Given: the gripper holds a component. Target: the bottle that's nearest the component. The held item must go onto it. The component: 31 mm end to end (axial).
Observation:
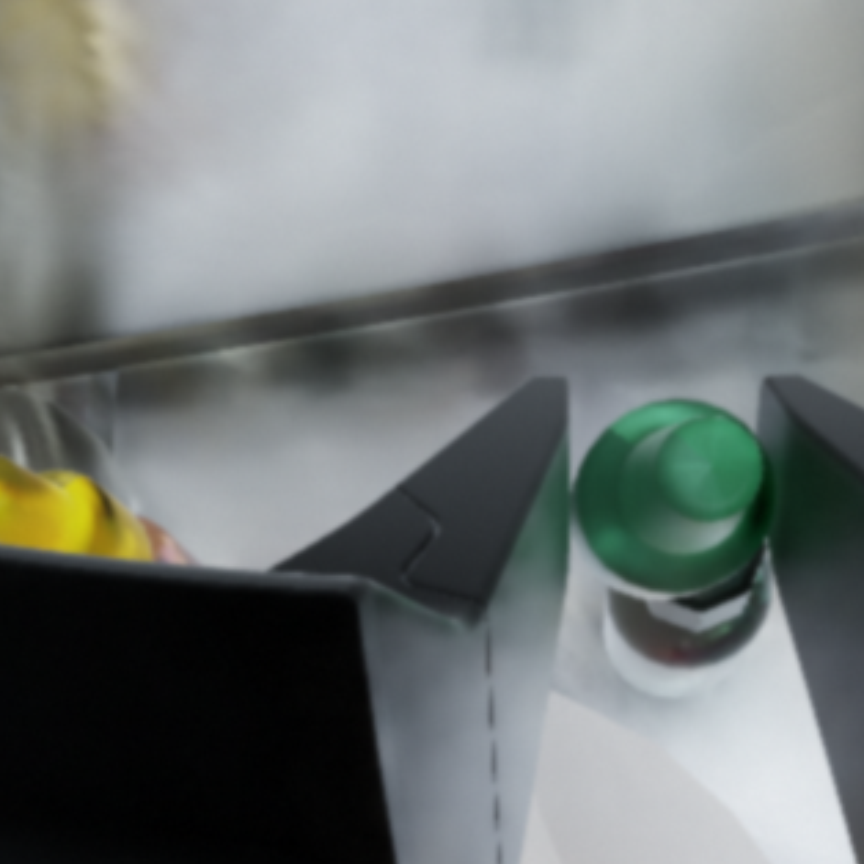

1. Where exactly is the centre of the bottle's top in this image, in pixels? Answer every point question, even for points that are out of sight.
[699, 547]
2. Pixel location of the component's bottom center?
[661, 509]
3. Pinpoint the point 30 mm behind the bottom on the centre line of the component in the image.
[692, 462]
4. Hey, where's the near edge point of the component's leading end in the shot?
[651, 601]
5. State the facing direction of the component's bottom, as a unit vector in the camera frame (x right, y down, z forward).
[0.02, 0.40, 0.92]
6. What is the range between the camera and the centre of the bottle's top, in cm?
12.4 cm
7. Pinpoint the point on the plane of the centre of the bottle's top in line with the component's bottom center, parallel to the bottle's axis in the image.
[660, 539]
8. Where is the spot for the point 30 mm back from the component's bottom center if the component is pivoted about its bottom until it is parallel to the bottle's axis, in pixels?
[661, 391]
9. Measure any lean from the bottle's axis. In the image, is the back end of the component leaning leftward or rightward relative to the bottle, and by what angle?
Rightward, 5.5°
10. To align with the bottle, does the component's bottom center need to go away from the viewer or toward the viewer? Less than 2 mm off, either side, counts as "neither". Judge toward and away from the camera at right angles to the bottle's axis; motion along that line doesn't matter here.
neither
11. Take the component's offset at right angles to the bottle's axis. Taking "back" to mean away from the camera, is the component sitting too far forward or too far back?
too far back
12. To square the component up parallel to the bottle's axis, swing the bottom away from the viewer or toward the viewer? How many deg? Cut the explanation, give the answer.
toward, 11.4°
